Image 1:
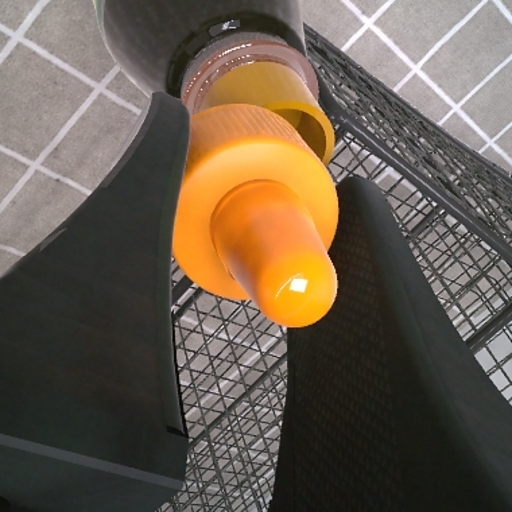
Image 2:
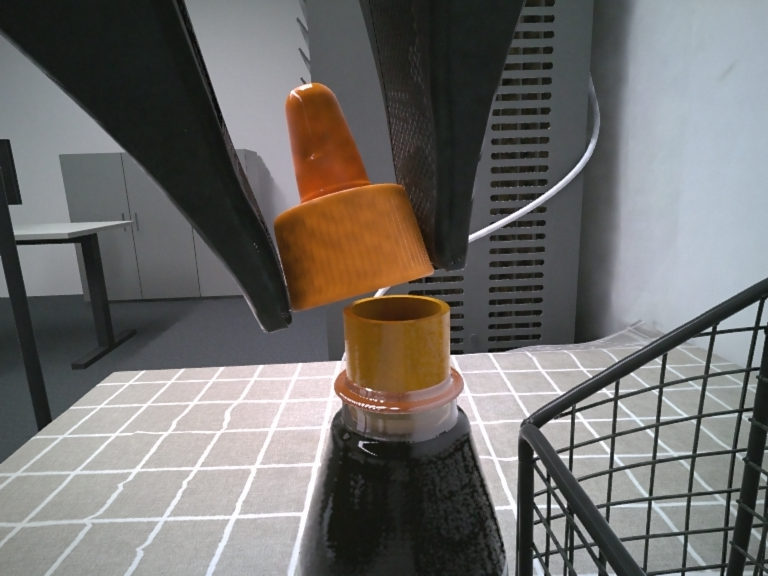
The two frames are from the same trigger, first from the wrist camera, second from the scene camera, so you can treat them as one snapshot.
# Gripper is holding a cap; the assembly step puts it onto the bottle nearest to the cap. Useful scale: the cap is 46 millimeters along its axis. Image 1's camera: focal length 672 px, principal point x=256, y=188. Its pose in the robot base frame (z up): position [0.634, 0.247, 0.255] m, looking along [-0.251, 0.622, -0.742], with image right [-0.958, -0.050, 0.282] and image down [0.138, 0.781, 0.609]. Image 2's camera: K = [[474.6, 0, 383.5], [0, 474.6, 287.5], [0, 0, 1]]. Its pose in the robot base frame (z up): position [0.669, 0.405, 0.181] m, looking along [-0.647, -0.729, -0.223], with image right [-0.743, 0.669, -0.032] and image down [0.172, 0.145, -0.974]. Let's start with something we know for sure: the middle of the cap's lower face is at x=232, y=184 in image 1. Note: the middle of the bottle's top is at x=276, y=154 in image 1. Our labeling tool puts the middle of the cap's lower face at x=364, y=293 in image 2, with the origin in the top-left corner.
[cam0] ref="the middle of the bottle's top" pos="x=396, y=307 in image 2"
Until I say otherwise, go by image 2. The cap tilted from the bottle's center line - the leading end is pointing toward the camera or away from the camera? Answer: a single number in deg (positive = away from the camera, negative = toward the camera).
-12

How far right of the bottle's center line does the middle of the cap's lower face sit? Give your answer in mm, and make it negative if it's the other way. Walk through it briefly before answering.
Leading end at x=364, y=293, bottle at x=396, y=307
Gap along the axis ≈ 5.8 mm
Pushed straight on, it lands at x=365, y=318
Its miss has a component of 31.6 px left
Scale that way ≈ 4.38 px/mm
Offset = 31.6 / 4.38 = 7.2 mm
So: -7.2

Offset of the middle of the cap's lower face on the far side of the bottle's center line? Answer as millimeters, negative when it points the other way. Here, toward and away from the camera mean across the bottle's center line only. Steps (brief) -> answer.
Image 2: leading end at x=364, y=293, bottle at x=396, y=307
Image 1: leading end at x=232, y=184, bottle at x=276, y=154
Let g be the gap along the axis, d the offset away from image 2's camera, and s the offset to the right in image 2
s ≈ -7.2 mm
In image 2 it looks 3.4 mm out along the axis: 0.96 g + 0.26 d + 0.01 s = 3.4
In image 1 it looks -10.2 mm across the axis (right is positive): 0.92 d + 0.38 s = -10.2
Solving: g = 5.8 mm, d = -8.1 mm
So: -8.1
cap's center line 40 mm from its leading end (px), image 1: x=294, y=280
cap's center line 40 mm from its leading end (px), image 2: x=314, y=115
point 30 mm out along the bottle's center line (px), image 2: x=393, y=177
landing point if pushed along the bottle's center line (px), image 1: x=224, y=166

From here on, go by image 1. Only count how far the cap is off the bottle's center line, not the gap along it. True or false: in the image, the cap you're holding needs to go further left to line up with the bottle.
False

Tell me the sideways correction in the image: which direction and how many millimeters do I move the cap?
Right, 10.4 mm
